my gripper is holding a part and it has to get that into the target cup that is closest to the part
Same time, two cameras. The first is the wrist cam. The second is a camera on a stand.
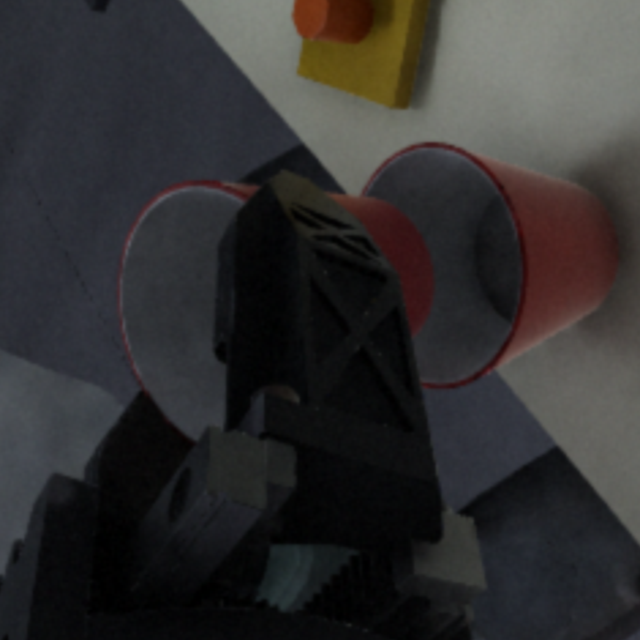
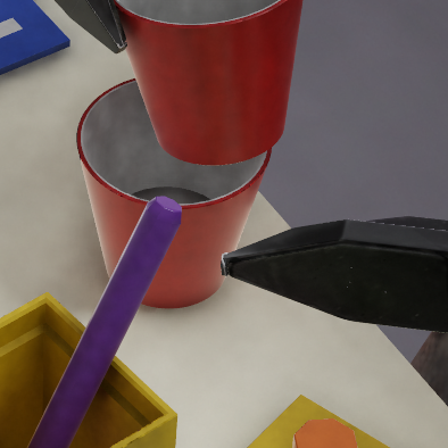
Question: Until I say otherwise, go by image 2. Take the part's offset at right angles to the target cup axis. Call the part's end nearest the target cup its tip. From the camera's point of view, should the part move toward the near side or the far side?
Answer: Toward the far side.
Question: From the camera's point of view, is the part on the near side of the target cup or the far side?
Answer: The near side.
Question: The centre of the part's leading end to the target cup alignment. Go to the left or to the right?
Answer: Left
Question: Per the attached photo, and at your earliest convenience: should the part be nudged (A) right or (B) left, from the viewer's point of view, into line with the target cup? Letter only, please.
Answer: B
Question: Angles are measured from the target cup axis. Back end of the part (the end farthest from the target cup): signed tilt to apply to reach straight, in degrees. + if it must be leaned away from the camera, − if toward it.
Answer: -9°
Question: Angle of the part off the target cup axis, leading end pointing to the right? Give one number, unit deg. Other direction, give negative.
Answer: 8
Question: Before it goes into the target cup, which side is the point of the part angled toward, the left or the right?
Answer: It's angled toward the right.
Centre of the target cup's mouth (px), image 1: [429, 266]
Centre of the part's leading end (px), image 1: [368, 274]
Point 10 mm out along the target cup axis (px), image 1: [396, 269]
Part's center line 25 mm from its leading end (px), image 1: [296, 297]
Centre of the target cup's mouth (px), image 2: [174, 139]
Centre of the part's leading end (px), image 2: [220, 129]
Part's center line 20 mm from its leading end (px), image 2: [214, 67]
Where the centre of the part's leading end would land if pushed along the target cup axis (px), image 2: [219, 146]
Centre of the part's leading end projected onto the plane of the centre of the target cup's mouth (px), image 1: [389, 272]
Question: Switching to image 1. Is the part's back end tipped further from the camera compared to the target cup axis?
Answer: No
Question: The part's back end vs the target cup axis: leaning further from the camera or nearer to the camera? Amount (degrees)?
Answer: 10° nearer
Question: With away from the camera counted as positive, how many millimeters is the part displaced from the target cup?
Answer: 12.6 mm
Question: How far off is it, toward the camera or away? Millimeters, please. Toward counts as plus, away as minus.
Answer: -12.6 mm
